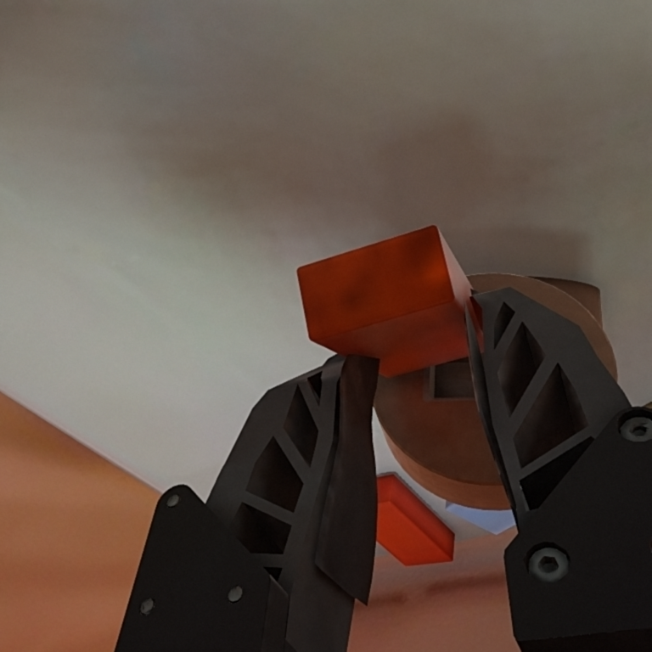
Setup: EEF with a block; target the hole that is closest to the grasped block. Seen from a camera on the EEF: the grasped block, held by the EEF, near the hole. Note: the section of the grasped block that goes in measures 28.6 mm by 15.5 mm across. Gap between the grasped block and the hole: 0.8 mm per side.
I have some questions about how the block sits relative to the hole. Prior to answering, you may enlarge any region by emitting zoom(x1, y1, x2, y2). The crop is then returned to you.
zoom(230, 70, 620, 460)
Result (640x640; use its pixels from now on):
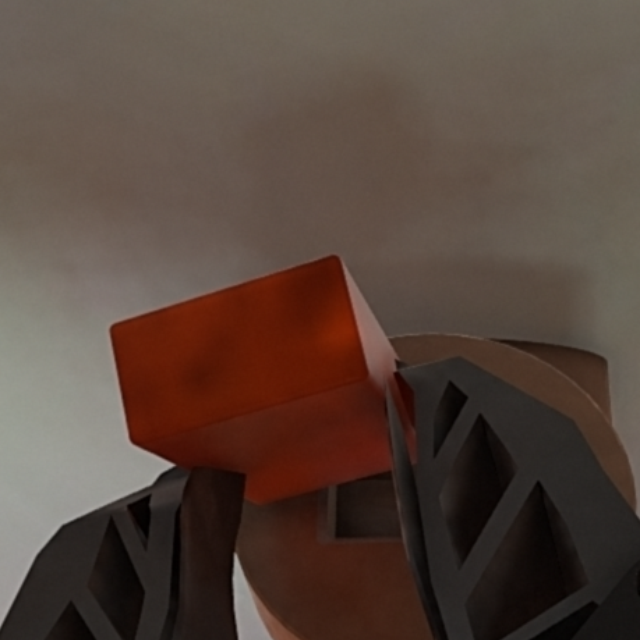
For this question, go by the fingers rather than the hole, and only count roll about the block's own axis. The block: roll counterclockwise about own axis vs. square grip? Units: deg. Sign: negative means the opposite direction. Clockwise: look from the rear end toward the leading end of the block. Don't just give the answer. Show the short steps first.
Across its leading end, its midline runs from [248, 461] to [420, 416]
Square in the fingers, that would run from [248, 457] to [421, 420]
So it's rolled about 3° counterclockwise
Answer: +3
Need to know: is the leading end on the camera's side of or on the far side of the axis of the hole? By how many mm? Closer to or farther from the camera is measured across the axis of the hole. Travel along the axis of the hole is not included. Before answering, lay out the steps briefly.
Leading end at [332, 439], hole at [423, 490]
Gap along the axis ≈ 6.5 mm
Pushed straight in, it lands at [336, 459]
Its miss has a component of 40.4 px away from the camera
Scale that way ≈ 5.33 px/mm
Offset = 40.4 / 5.33 = 7.6 mm
Answer: far side, 7.6 mm
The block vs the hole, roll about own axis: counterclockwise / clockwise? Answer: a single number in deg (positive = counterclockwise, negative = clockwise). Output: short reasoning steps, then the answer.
Across its leading end, its midline runs from [248, 461] to [420, 416]
Matched to the hole, that would run from [247, 443] to [422, 434]
So it's rolled about 12° counterclockwise
Answer: +12
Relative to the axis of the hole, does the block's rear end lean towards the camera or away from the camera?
towards
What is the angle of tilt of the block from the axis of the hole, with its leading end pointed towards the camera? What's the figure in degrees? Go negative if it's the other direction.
-20
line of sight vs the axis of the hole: 29°
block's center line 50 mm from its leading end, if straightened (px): [293, 231]
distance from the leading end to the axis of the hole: 15.2 mm
